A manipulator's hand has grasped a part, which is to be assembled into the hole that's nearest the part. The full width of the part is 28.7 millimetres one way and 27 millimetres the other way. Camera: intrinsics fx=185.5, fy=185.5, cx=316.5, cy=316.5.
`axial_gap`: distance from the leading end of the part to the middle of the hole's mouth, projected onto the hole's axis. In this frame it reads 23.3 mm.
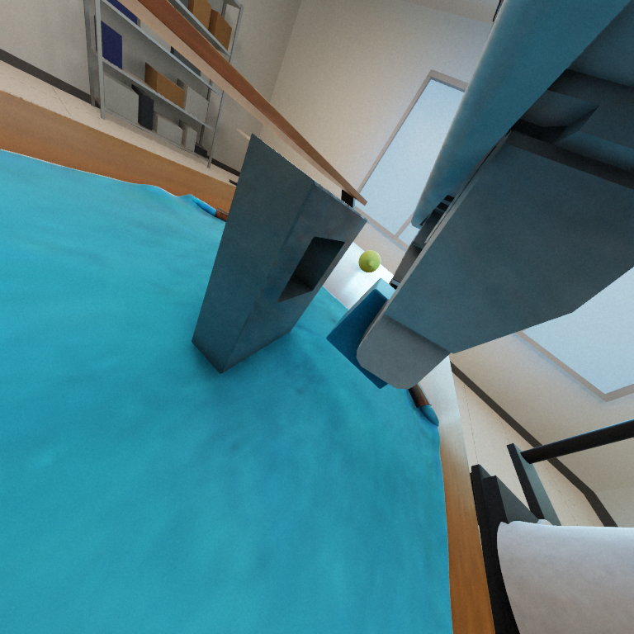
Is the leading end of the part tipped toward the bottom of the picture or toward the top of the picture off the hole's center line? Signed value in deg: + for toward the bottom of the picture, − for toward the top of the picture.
-1
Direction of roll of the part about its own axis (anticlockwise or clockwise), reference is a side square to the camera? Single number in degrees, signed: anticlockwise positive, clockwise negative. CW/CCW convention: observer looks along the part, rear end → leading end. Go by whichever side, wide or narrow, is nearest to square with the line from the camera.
19
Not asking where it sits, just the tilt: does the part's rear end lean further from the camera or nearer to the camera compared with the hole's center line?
Further
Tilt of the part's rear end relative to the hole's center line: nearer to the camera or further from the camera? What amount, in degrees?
Further, 6°
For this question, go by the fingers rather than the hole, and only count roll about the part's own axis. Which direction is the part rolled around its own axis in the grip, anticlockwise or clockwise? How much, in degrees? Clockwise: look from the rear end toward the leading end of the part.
Clockwise, 2°
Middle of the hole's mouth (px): [313, 270]
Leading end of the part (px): [354, 305]
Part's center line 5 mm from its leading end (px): [363, 313]
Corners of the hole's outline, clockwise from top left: [313, 236], [345, 242], [312, 290], [275, 303]
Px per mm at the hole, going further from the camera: 0.8
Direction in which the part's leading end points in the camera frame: [-0.73, -0.68, 0.06]
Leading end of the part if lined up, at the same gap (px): [353, 306]
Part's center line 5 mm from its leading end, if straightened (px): [364, 313]
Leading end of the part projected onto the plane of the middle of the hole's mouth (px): [315, 270]
